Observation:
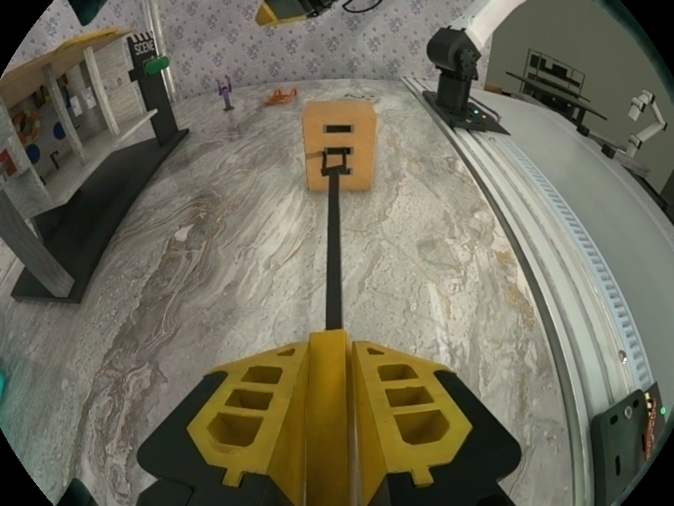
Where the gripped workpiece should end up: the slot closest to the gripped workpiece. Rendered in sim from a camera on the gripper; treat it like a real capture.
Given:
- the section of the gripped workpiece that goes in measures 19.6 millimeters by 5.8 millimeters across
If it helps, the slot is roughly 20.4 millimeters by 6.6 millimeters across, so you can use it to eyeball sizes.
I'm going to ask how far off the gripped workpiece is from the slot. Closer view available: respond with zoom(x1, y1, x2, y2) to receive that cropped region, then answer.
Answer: zoom(300, 120, 400, 220)
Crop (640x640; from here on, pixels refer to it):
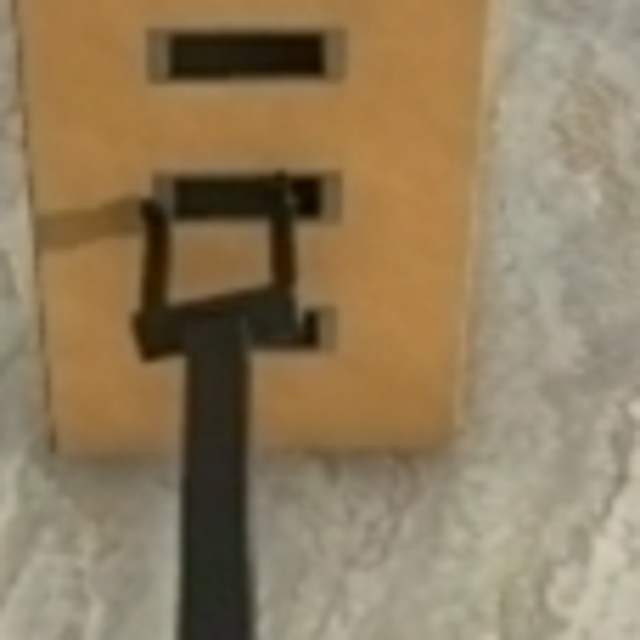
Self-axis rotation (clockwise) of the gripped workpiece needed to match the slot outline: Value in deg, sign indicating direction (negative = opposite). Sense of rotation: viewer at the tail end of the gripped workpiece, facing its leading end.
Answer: 12
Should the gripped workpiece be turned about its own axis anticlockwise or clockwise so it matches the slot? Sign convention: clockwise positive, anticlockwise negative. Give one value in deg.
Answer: 12
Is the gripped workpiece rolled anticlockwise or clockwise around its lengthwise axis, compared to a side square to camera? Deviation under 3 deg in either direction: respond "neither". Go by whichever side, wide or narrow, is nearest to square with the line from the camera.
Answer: anticlockwise
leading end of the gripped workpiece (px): (217, 200)
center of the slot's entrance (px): (247, 198)
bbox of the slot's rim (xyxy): [169, 176, 324, 220]
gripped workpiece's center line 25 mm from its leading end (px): (217, 291)
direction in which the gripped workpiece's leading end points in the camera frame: [-0.01, -0.75, 0.66]
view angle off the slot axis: 27 deg
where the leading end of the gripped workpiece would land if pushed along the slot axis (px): (217, 199)
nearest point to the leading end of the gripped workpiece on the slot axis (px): (247, 199)
